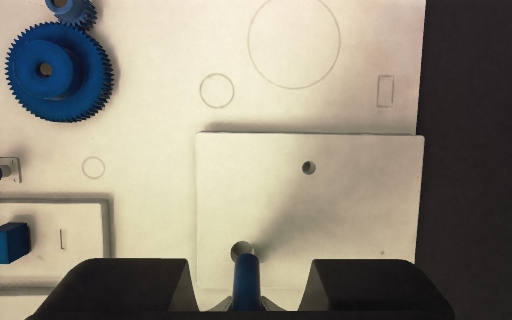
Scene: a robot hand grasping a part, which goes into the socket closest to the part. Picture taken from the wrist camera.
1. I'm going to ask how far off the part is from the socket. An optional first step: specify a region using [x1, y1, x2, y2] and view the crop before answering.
[210, 190, 310, 290]
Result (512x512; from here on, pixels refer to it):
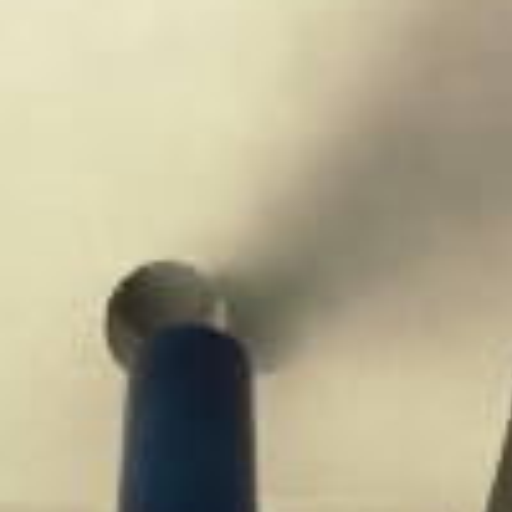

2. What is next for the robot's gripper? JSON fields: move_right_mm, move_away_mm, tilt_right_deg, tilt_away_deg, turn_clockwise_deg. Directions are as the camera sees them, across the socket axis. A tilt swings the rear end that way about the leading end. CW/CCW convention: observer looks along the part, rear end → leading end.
{"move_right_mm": -3.5, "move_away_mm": -3.8, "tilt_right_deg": 1, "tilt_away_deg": -14, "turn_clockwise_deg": 0}

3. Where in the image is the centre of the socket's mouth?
[163, 324]

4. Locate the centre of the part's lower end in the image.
[190, 371]

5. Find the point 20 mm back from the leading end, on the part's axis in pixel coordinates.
[188, 494]

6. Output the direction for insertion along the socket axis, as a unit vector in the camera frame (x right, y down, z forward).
[-0.04, -0.10, 0.99]

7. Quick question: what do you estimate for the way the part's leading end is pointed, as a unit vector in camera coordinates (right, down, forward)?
[-0.02, -0.33, 0.94]

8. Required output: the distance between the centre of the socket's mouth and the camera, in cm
18.8 cm

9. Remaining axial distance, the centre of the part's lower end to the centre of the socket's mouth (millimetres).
5.3 mm

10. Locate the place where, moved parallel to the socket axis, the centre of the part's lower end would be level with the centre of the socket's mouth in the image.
[189, 351]
